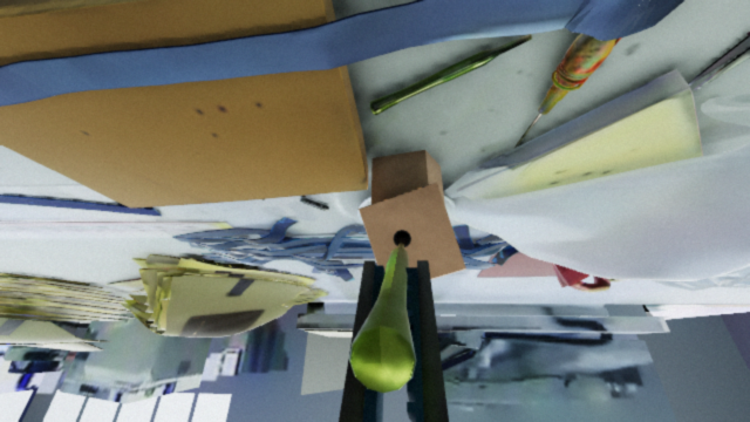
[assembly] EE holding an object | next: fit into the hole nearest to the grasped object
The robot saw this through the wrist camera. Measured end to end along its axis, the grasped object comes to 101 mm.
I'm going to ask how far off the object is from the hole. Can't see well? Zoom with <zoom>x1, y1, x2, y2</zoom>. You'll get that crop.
<zoom>350, 180, 470, 300</zoom>
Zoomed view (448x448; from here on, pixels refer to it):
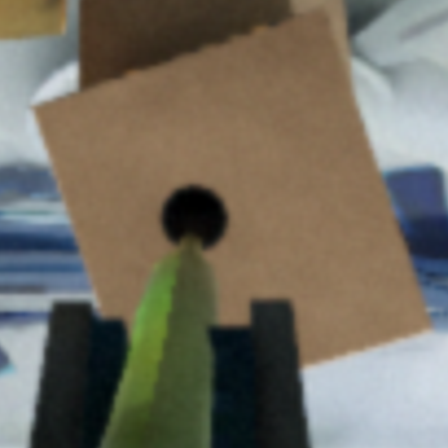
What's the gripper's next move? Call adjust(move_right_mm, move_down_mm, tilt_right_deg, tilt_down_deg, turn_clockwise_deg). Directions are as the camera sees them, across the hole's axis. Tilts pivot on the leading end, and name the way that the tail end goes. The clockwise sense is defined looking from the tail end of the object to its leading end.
adjust(0.2, -0.1, 1, 0, 0)
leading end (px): [189, 246]
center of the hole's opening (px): [194, 218]
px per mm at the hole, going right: 6.1
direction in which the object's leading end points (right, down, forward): [0.13, -0.05, 0.99]
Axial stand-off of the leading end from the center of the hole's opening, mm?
Unclear from nearly end-on: roughly 24 to 41 mm. A look from the side would help.
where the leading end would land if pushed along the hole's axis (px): [192, 219]
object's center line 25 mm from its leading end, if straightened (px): [185, 283]
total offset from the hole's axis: 0.3 mm
